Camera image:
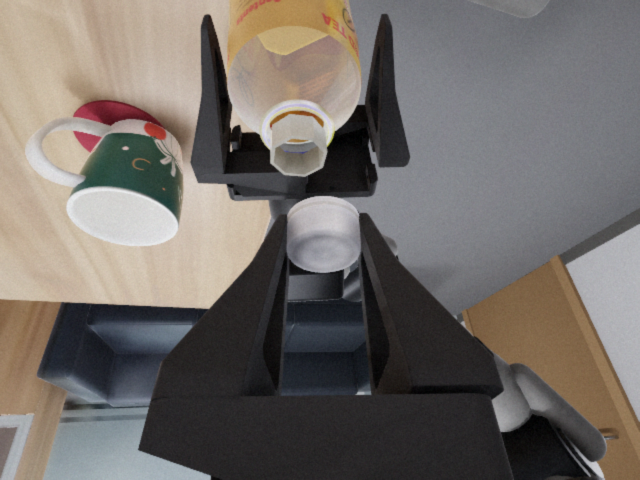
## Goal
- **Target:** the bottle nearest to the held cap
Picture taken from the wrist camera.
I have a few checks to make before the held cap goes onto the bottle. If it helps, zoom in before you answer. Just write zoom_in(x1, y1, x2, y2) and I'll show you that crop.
zoom_in(230, 70, 420, 260)
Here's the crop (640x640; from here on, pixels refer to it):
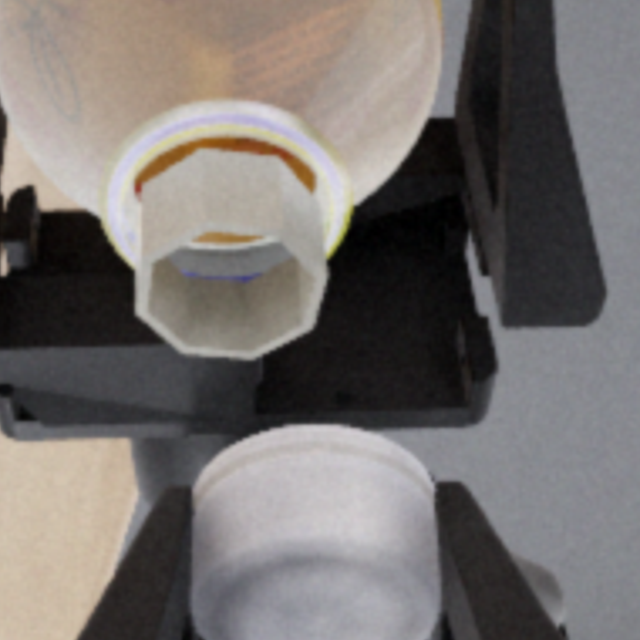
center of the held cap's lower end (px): (313, 511)
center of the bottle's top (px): (230, 295)
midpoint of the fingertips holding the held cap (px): (314, 516)
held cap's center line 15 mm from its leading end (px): (315, 612)
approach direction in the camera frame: [-0.07, -0.85, 0.52]
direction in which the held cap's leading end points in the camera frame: [-0.01, -0.79, 0.61]
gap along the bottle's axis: 23 mm
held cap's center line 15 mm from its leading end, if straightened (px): (322, 619)
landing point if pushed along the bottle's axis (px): (301, 364)
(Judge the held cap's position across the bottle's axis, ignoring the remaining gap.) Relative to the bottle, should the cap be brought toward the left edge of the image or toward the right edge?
It should be brought toward the left edge.
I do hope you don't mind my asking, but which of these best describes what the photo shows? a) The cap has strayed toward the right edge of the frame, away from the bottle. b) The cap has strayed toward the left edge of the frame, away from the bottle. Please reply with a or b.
a
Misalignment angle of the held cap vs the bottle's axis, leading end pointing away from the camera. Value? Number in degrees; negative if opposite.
6.5
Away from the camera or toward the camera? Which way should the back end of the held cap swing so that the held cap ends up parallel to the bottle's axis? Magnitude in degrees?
away, 6.5°
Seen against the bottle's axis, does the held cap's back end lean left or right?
left
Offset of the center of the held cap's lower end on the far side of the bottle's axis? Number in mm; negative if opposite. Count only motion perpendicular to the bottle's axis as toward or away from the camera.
13
